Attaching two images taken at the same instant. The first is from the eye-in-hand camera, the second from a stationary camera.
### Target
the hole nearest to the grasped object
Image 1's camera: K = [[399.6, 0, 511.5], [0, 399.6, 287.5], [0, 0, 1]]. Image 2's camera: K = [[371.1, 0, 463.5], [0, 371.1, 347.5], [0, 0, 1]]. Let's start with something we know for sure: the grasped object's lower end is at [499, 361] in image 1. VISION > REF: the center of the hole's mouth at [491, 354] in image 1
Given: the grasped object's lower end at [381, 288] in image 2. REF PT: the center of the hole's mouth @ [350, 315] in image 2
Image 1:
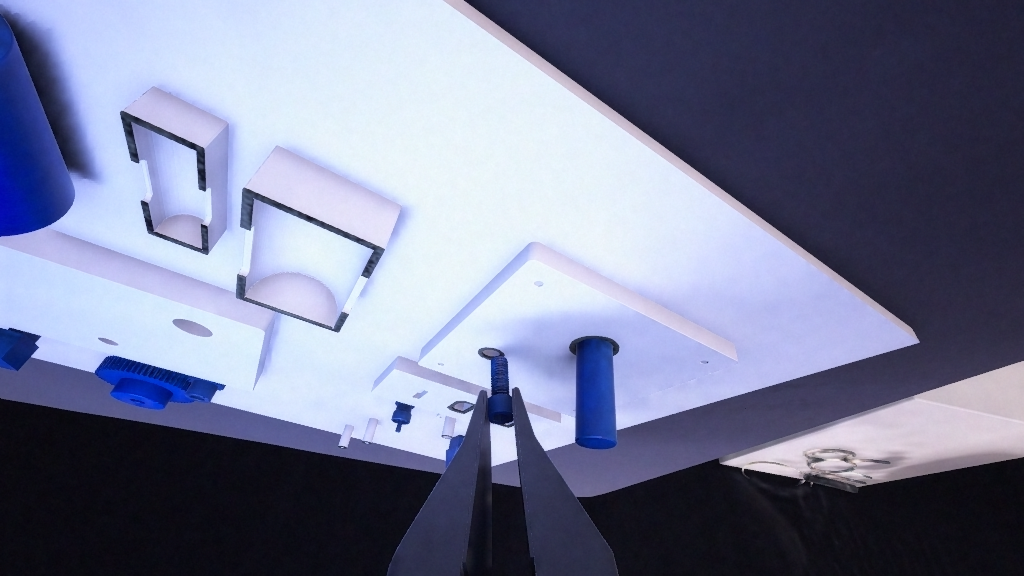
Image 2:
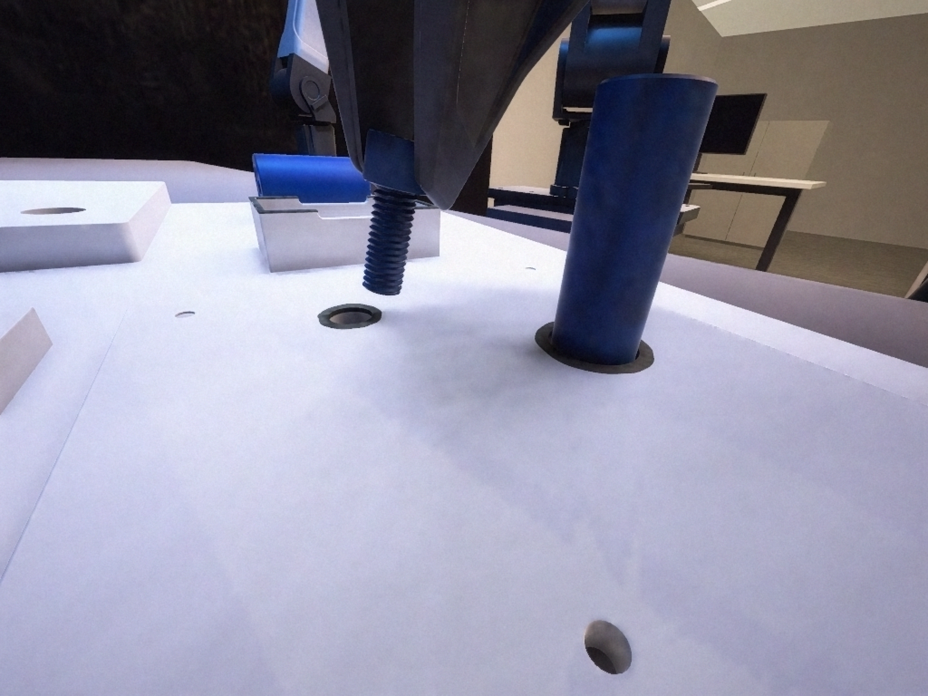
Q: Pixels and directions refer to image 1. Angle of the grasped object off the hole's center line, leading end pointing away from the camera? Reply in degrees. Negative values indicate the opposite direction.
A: 7
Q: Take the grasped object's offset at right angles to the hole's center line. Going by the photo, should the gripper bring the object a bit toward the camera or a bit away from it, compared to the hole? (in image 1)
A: A bit away from the camera, 5.1 mm.
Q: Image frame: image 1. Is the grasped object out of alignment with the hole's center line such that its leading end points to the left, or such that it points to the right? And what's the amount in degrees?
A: Left, 8°
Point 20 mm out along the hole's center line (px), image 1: [485, 393]
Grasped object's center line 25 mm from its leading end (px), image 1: [501, 411]
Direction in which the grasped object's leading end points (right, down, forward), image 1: [-0.05, -0.73, 0.68]
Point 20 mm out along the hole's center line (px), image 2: [340, 215]
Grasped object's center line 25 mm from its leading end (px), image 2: [401, 157]
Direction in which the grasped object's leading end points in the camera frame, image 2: [-0.24, 0.87, 0.43]
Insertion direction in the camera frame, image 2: [-0.05, 0.88, 0.47]
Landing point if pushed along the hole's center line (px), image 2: [383, 313]
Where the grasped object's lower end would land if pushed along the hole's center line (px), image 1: [500, 350]
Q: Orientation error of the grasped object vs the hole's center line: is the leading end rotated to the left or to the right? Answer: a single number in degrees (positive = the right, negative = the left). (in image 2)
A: -11
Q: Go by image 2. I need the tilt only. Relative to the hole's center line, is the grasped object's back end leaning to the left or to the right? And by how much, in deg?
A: Right, 11°
